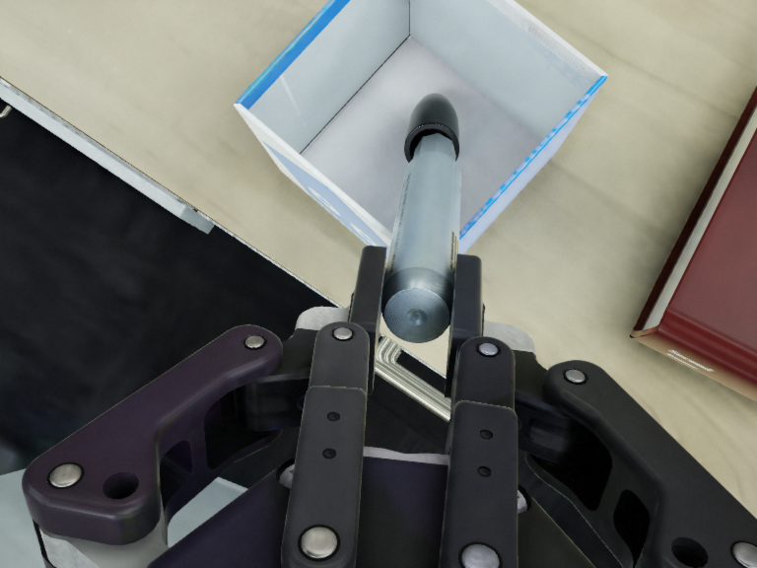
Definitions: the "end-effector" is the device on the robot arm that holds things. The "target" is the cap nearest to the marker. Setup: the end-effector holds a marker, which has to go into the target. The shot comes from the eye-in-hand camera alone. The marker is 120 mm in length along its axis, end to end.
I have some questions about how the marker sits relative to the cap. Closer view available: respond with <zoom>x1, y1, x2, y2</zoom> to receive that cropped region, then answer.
<zoom>370, 90, 480, 200</zoom>
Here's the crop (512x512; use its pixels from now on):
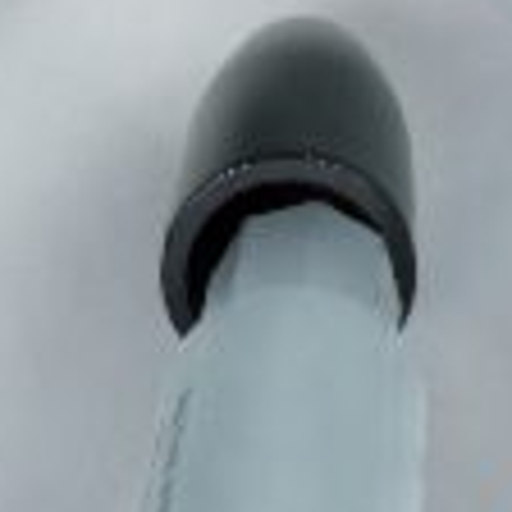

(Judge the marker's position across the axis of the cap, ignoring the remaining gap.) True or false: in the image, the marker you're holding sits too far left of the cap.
False

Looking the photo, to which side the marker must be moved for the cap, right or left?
Left

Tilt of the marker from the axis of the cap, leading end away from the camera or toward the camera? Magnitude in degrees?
1 deg away

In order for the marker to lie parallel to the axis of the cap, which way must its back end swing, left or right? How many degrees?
1 deg right

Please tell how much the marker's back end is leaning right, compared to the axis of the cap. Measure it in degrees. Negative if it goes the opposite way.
-1
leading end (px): (305, 292)
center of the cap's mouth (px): (288, 279)
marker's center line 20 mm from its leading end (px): (293, 383)
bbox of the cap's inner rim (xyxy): [184, 179, 392, 374]
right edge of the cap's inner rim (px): (392, 285)
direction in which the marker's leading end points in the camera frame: [0.11, -0.52, 0.85]
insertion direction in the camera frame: [0.09, -0.53, 0.84]
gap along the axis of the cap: 2 mm
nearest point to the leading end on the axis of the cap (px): (287, 290)
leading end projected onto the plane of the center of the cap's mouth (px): (305, 281)
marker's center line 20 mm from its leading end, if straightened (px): (298, 387)
